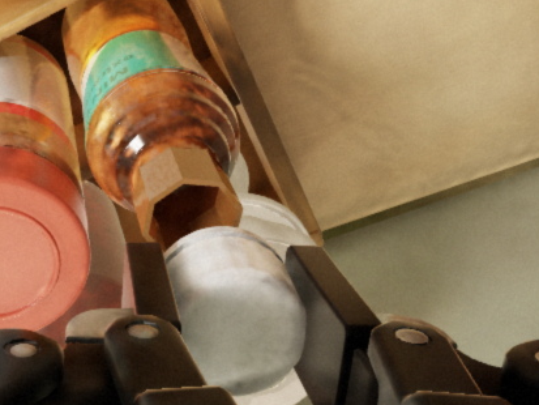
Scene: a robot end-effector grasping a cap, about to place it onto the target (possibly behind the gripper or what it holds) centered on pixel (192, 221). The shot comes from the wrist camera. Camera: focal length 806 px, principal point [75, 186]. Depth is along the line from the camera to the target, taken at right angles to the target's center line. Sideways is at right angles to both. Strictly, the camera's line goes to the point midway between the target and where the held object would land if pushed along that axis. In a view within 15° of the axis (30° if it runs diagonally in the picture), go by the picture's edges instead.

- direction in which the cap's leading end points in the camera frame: [0.00, -0.31, 0.95]
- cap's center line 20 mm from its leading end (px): [236, 336]

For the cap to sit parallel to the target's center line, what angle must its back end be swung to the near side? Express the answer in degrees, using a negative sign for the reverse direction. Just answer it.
-12

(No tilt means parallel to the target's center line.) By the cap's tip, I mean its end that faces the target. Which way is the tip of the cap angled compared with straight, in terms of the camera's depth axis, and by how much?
Away from the camera, 12°

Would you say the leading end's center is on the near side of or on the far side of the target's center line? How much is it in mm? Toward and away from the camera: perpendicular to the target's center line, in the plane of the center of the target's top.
far side, 3.6 mm

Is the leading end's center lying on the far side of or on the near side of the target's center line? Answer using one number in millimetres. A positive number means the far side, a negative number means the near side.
3.6
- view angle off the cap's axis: 27°
